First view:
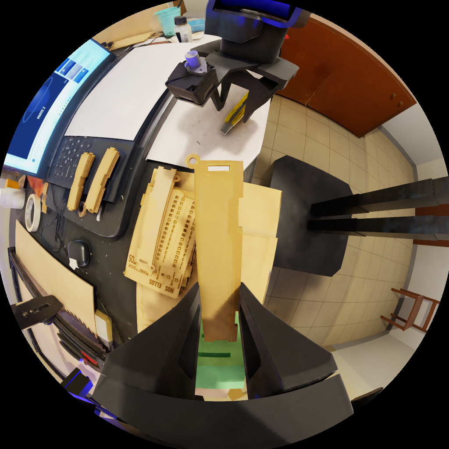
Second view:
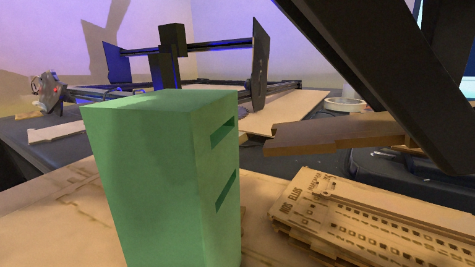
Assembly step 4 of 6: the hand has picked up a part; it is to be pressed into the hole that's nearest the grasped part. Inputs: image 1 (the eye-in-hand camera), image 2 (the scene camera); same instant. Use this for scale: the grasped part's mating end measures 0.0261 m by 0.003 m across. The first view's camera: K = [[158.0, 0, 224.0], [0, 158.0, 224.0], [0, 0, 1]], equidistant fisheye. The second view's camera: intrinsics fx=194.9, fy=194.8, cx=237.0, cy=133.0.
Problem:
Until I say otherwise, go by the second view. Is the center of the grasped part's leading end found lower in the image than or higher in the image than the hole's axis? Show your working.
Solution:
Leading end at [269, 137], hole at [224, 130]
Gap along the axis ≈ 19.3 mm
Pushed straight in, it lands at [219, 133]
Its miss has a component of 3.9 px down in the image
Scale that way ≈ 2.48 px/mm
Offset = 3.9 / 2.48 = 1.6 mm
Answer: lower

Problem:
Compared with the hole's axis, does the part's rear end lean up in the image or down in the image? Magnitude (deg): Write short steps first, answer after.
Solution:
Leading end at [269, 137]
30 mm back along its center line: [365, 129]
If it were straight, that would be at [362, 145]
The difference has a component of 16.1 px up in the image
At about 3.17 px/mm, that's 16.1 / 3.17 = 5.1 mm
Its rear end leans asin(5.1 / 30) = 10° that way, so its leading end points down in the image
Answer: up, 10 degrees

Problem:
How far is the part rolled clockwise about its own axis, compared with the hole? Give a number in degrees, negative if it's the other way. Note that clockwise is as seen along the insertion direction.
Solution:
0

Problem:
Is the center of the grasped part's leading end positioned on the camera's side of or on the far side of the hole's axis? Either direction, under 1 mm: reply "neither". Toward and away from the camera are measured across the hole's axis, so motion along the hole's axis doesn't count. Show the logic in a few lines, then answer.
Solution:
The second view: leading end at [269, 137], hole at [224, 130]
The first view: leading end at [220, 340], hole at [214, 355]
Let g be the gap along the axis, d the offset away from the second view's camera, and s the offset downward in the second view
s ≈ 1.6 mm
In the second view it looks 16.3 mm out along the axis: 0.94 g + 0.33 d = 16.3
In the first view it looks 5.8 mm across the axis (right is positive): -0.9 d + 0.44 s = 5.8
Solving: g = 19.3 mm, d = -5.7 mm
Answer: camera's side

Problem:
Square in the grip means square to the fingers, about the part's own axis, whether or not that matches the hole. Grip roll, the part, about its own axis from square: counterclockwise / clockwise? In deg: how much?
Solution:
clockwise, 1 degree

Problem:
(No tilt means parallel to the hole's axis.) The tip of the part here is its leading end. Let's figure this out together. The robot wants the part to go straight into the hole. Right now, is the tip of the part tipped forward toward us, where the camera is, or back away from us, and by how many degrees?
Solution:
Back away from us, 5 degrees.

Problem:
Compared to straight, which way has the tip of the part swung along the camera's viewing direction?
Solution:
Away from the camera
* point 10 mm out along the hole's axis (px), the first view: [213, 347]
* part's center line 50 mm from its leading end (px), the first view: [219, 294]
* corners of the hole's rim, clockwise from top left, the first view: [198, 352], [230, 352], [231, 357], [197, 356]
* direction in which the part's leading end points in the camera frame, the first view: [0.00, 0.98, 0.18]
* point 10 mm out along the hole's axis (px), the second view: [247, 131]
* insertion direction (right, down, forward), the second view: [-0.96, -0.07, 0.27]
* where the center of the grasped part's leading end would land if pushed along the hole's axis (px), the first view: [221, 355]
